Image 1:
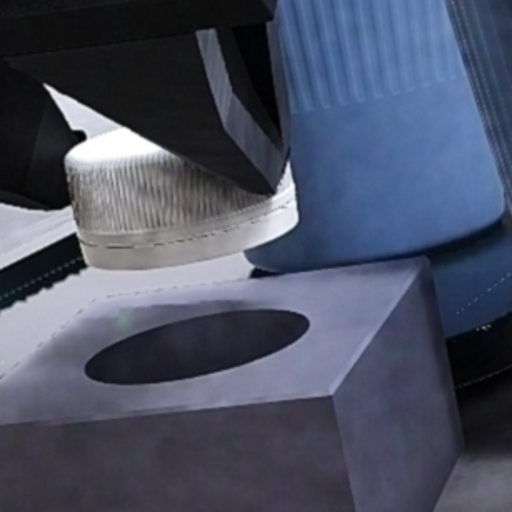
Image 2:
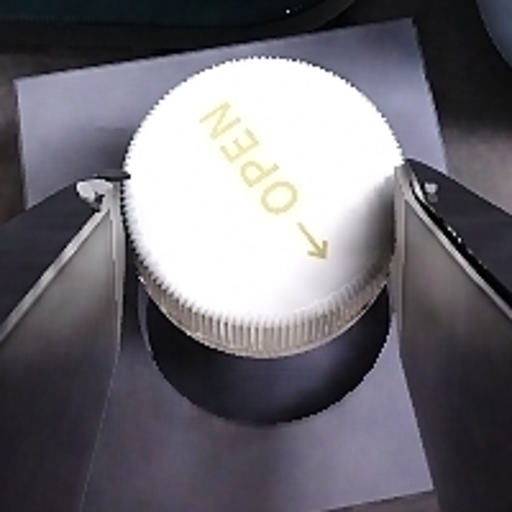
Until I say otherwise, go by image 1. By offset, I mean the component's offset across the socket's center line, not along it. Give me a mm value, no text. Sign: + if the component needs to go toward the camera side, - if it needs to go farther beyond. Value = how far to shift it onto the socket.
3.5
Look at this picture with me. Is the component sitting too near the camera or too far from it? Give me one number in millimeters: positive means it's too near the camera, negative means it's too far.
-3.5 mm
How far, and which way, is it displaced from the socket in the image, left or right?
2.4 mm right
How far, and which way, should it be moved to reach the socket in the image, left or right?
2.4 mm left
